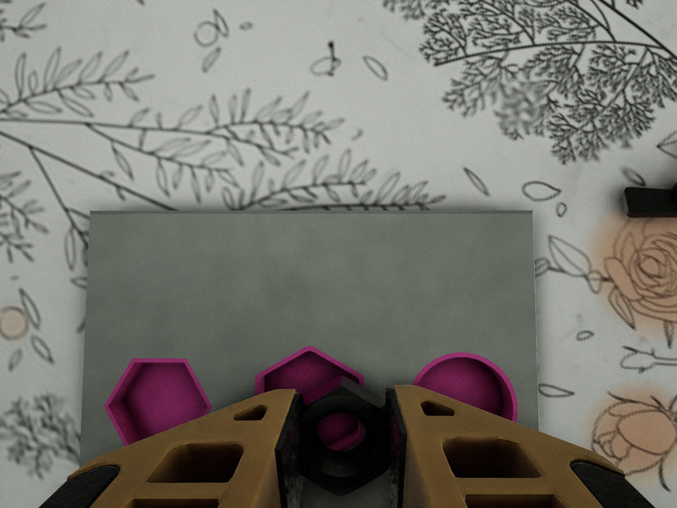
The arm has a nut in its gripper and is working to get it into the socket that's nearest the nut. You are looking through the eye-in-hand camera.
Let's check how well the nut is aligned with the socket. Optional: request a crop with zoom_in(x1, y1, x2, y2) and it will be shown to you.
zoom_in(230, 248, 490, 508)
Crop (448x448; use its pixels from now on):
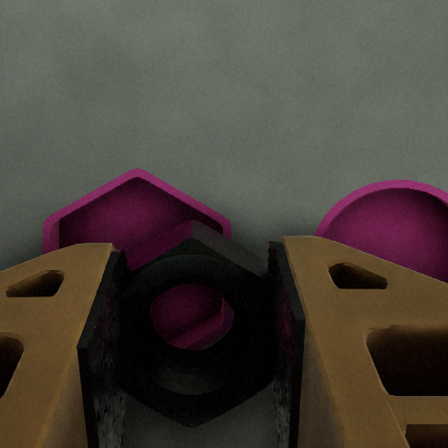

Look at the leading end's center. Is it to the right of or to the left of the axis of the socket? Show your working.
Leading end at (192, 303), socket at (136, 274)
Gap along the axis ≈ 3.2 mm
Pushed straight in, it lands at (192, 296)
Its miss has a component of 56.1 px right
Scale that way ≈ 8.31 px/mm
Offset = 56.1 / 8.31 = 6.8 mm
Answer: Right

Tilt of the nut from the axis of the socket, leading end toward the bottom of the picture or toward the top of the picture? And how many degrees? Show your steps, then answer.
Leading end at (192, 303)
10 mm back along its center line: (191, 333)
If it were straight, that would be at (191, 329)
The difference has a component of 4.6 px toward the bottom of the picture
At about 9.84 px/mm, that's 4.6 / 9.84 = 0.5 mm
Its rear end leans asin(0.5 / 10) = 3° that way, so its leading end points toward the top of the picture
Answer: Up, 3°

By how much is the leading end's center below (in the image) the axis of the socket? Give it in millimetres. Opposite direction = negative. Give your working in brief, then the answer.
Leading end at (192, 303), socket at (136, 274)
Gap along the axis ≈ 3.2 mm
Pushed straight in, it lands at (192, 296)
Its miss has a component of 21.4 px toward the bottom of the picture
Scale that way ≈ 8.5 px/mm
Offset = 21.4 / 8.5 = 2.5 mm
Answer: +2.5

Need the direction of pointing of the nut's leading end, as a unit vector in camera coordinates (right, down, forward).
[0.02, 0.03, 1.00]
